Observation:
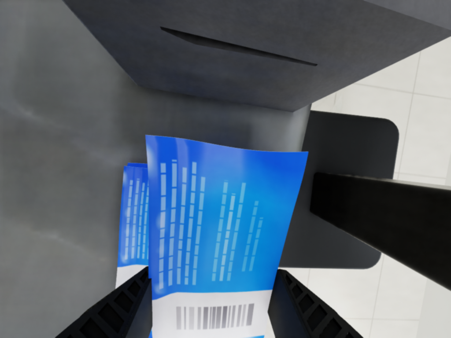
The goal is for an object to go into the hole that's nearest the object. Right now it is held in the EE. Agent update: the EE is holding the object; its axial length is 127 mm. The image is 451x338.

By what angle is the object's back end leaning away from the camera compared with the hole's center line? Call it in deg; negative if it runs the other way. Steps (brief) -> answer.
If it were straight, the object would be seen about 83° from end-on
It's seen about 94° from end-on
Its back end leans 94 - 83 = 11° further from the camera, so its leading end points nearer to the camera
Answer: +11

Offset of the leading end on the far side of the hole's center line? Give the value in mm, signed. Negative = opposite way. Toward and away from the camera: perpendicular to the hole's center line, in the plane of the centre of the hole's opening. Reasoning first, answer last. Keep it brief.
Leading end at (234, 142), hole at (244, 51)
Gap along the axis ≈ 33.6 mm
Pushed straight in, it lands at (244, 40)
Its miss has a component of 10.8 px nearer to the camera
Scale that way ≈ 2.18 px/mm
Offset = 10.8 / 2.18 = 5.0 mm
Answer: -5.0

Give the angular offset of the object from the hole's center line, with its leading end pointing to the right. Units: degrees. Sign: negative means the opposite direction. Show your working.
Leading end at (234, 142)
50 mm back along its center line: (220, 260)
If it were straight, that would be at (219, 279)
The difference has a component of 0.8 px to the left
At about 2.53 px/mm, that's 0.8 / 2.53 = 0.3 mm
Its back end leans asin(0.3 / 50) = 0° that way
Answer: 0

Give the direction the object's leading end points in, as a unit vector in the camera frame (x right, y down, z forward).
[0.10, -0.96, -0.25]

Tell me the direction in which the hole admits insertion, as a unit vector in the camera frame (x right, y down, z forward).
[0.10, -0.99, -0.06]
